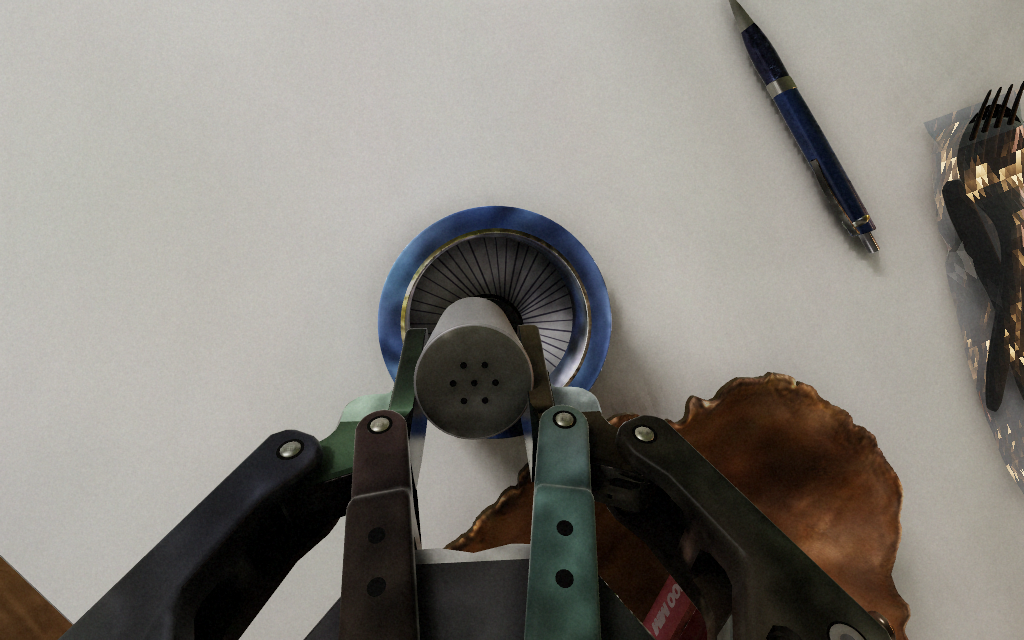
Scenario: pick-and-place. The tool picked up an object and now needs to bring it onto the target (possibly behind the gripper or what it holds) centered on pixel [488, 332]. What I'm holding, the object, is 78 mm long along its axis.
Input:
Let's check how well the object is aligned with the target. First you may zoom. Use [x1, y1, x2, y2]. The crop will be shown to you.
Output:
[380, 250, 580, 450]
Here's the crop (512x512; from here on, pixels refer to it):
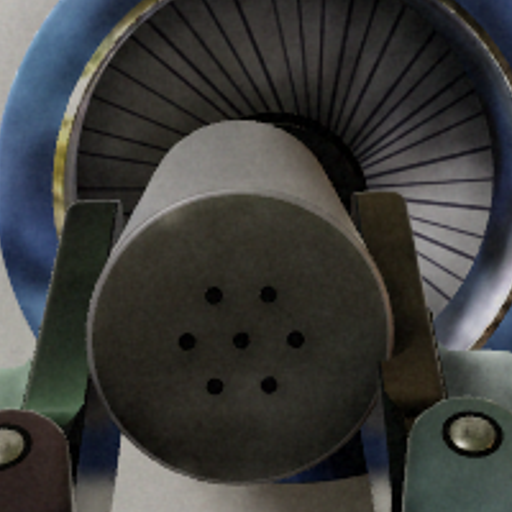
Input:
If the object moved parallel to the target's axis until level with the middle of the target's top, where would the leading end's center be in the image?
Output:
(239, 212)
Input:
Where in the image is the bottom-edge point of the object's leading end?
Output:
(241, 305)
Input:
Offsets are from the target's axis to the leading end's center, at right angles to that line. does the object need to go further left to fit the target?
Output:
no
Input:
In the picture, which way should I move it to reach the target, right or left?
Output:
right
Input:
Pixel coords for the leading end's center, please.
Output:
(240, 214)
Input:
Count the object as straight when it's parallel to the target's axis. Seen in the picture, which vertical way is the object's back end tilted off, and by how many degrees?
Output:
Down, 2°
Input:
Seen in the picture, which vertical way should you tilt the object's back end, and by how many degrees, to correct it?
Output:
Up, 2°
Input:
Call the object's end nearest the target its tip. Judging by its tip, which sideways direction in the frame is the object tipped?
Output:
Right
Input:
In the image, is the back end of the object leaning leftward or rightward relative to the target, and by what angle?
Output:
Leftward, 3°
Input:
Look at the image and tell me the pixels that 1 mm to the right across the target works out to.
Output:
5.9
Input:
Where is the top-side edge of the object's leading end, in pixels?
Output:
(239, 120)
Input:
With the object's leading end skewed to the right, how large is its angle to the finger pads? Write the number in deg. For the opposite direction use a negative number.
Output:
-1
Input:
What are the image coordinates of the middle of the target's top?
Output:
(278, 212)
